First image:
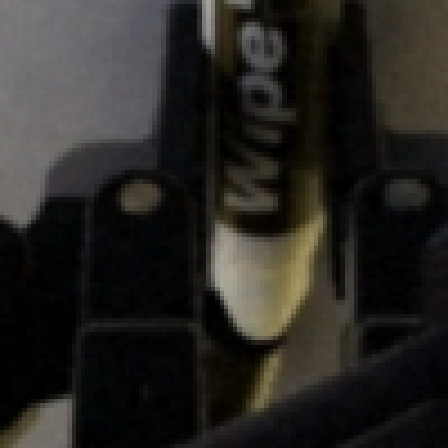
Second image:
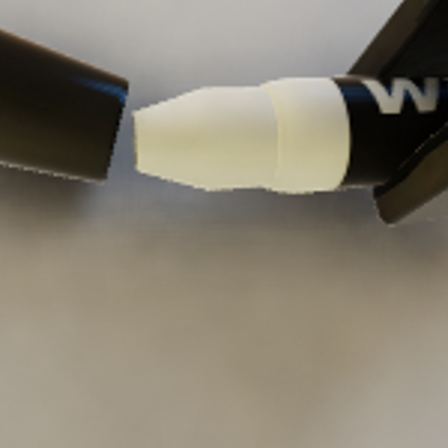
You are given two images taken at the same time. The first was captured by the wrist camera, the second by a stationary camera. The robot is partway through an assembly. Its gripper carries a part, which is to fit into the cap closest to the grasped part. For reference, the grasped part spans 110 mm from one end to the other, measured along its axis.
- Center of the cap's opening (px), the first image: [243, 319]
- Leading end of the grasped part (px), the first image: [260, 319]
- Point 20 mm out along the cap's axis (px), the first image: [281, 228]
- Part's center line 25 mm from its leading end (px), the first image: [264, 208]
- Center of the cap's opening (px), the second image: [114, 131]
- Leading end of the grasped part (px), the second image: [134, 141]
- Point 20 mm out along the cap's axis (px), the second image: [246, 165]
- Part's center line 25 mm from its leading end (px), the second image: [303, 135]
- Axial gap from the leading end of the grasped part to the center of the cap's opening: 3 mm
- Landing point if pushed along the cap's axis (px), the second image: [113, 135]
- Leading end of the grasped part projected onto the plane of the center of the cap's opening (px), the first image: [255, 332]
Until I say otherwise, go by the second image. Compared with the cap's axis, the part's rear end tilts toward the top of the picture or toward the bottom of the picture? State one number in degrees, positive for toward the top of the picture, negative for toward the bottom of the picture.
+16
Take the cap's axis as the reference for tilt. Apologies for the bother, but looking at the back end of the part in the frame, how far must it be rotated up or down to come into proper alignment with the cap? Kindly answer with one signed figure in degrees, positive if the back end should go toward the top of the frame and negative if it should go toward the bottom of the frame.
-16°
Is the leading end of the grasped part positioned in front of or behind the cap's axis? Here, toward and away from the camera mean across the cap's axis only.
In front
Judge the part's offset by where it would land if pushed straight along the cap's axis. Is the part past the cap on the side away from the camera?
No
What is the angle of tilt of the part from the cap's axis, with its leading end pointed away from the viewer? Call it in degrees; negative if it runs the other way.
-3
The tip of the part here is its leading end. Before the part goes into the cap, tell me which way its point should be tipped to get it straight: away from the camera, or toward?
Away
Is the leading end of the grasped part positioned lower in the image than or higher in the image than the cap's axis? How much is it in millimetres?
1 mm lower
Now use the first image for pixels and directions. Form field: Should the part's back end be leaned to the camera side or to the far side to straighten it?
The back end should be leaned 10° to the far side.
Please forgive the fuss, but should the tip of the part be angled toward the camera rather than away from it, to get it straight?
Yes
